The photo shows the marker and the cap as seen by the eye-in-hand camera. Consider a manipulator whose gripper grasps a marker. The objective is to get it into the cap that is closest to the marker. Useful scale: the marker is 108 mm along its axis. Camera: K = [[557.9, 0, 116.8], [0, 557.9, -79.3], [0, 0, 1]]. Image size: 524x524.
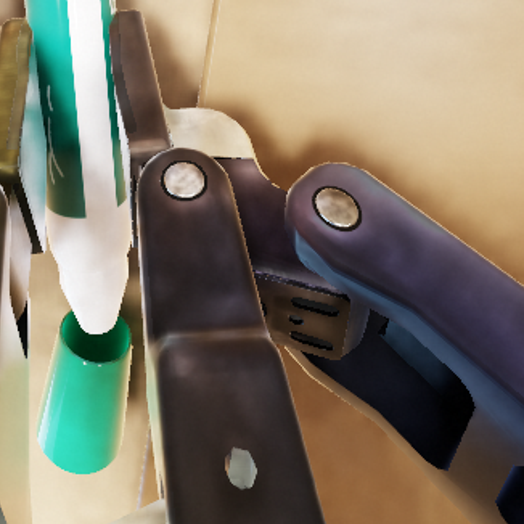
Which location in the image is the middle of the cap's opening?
[95, 332]
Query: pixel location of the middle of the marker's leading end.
[98, 318]
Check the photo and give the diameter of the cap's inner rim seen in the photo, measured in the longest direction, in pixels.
69
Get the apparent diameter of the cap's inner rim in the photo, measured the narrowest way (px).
55
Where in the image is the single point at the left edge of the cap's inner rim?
[62, 325]
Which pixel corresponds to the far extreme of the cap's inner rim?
[100, 307]
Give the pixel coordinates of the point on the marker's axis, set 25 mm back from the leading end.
[88, 207]
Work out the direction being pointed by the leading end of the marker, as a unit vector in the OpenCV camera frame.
[0.08, 0.99, 0.10]
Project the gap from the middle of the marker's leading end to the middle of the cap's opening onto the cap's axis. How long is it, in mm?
5 mm
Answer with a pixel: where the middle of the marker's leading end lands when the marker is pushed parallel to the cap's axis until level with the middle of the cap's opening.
[94, 339]
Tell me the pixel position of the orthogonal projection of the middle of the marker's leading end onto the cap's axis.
[99, 312]
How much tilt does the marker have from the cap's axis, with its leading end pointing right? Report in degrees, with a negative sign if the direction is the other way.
+13.6
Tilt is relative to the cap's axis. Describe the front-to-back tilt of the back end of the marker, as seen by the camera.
Leaning toward the camera
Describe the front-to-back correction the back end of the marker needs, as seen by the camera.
Leaning away from the camera
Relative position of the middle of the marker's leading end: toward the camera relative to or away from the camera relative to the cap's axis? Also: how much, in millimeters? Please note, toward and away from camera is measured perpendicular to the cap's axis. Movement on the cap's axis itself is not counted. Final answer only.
2 mm toward
